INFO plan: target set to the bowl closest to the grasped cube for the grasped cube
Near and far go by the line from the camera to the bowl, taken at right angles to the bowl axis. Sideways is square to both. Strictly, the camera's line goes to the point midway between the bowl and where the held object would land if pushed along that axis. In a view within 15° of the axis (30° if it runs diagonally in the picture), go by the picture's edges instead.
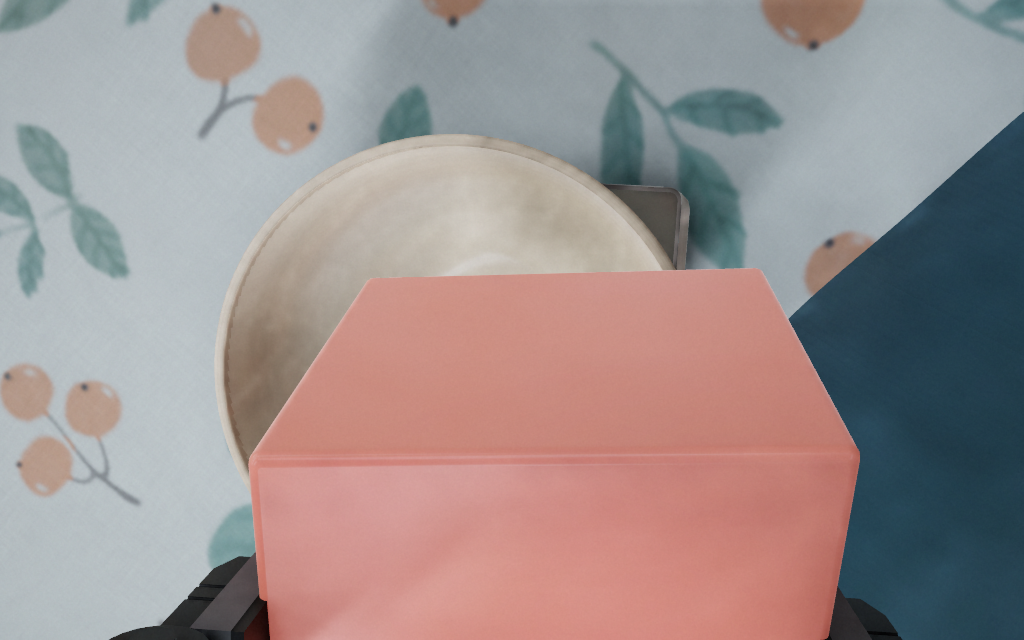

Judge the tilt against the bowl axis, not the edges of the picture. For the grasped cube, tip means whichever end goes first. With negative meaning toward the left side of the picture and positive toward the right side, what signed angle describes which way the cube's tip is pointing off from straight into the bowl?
-7°
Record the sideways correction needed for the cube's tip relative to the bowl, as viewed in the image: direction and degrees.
Right, 7°
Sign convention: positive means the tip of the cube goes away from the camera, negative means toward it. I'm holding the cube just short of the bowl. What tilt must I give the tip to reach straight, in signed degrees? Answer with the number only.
8
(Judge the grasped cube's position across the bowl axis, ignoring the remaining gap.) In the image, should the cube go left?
Yes
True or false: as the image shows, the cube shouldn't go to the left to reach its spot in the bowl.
False
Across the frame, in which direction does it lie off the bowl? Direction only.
right
